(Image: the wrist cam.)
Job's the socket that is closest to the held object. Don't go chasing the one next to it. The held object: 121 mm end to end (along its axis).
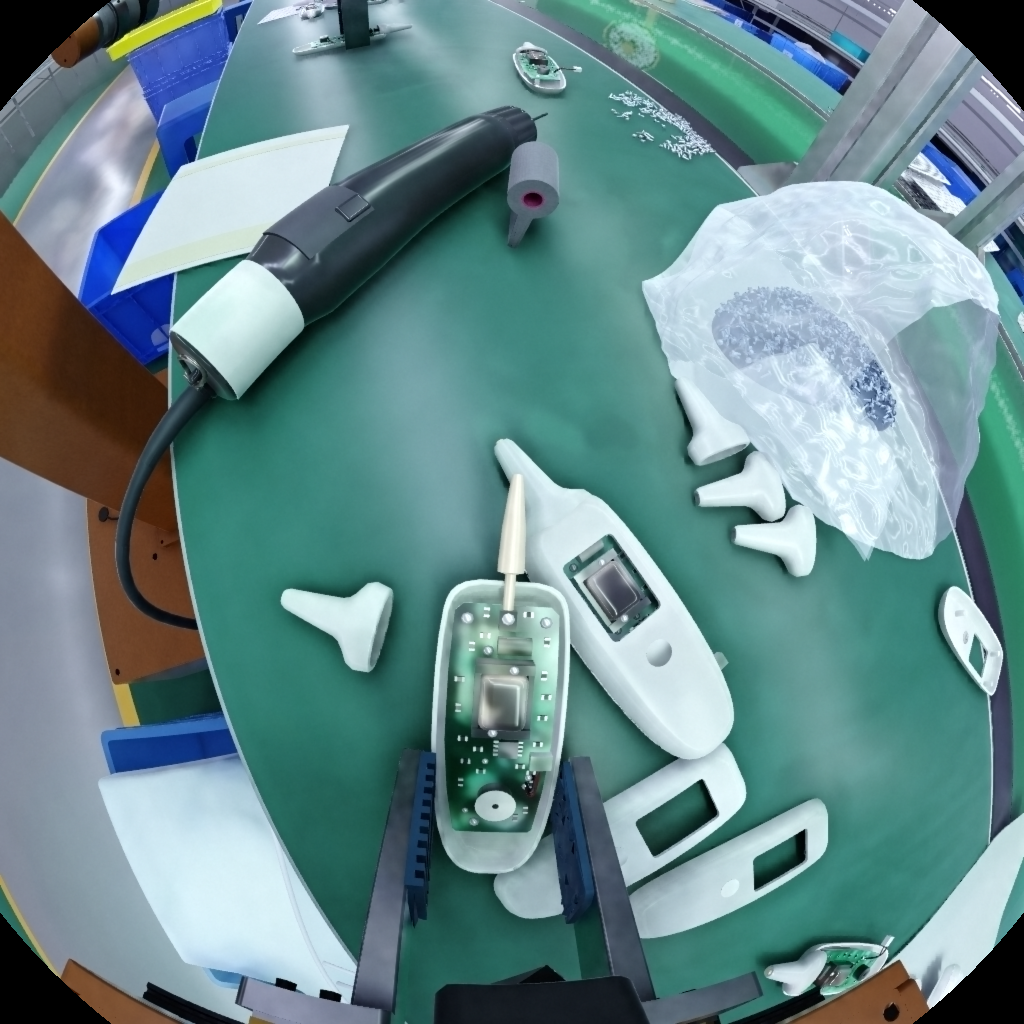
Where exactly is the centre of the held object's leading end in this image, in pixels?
(517, 475)
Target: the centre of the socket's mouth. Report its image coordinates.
(533, 199)
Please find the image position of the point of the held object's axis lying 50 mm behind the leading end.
(503, 670)
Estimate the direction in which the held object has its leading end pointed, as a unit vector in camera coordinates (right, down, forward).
[0.07, -0.99, 0.07]
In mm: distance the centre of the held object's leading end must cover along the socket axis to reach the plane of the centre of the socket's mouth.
118.4 mm
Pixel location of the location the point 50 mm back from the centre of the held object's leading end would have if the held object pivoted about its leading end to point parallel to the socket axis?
(506, 677)
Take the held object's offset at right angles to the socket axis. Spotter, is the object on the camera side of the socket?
Yes
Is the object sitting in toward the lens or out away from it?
in
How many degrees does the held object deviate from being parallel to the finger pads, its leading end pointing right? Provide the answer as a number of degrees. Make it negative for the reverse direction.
0
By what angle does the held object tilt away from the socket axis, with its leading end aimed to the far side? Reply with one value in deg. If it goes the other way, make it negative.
-11
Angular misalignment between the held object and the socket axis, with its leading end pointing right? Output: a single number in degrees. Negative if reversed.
1
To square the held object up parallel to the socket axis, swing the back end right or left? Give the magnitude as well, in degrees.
right, 1°
